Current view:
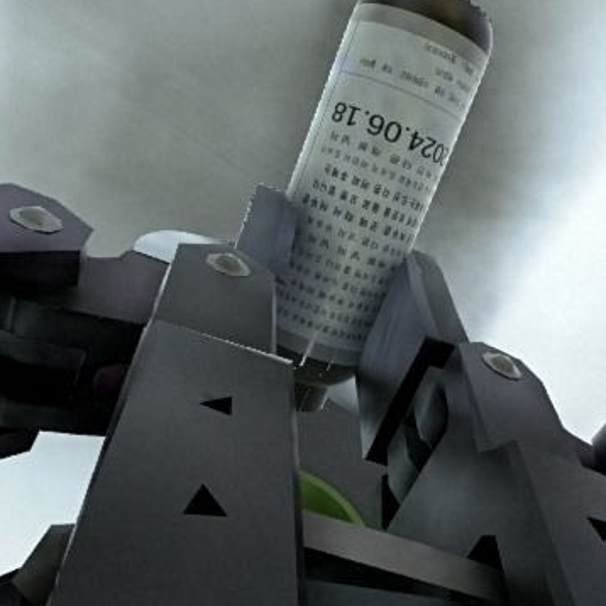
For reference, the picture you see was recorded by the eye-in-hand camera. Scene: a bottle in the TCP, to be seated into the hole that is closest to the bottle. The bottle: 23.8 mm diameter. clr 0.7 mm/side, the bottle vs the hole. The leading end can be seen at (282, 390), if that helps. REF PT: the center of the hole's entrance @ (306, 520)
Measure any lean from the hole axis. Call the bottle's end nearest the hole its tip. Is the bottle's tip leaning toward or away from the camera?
It's leaning toward the camera.

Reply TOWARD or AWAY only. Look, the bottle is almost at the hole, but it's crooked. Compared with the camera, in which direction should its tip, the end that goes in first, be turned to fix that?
AWAY

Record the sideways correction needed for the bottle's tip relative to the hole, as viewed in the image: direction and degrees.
Left, 10°

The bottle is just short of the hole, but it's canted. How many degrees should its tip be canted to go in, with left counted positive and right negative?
+10°

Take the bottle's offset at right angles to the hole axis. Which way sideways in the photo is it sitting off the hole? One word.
left

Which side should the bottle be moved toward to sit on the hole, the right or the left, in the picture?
right

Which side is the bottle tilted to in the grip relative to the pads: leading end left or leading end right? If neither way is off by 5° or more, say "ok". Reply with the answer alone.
ok

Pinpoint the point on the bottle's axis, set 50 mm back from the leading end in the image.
(384, 131)

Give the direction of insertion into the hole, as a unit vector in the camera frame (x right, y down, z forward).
[-0.50, 0.80, 0.32]

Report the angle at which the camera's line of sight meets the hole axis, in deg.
55°

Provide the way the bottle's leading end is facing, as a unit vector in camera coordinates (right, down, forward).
[-0.36, 0.91, 0.20]

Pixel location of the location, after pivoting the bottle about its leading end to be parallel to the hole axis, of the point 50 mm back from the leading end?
(429, 153)

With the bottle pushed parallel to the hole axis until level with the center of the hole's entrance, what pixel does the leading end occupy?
(232, 473)
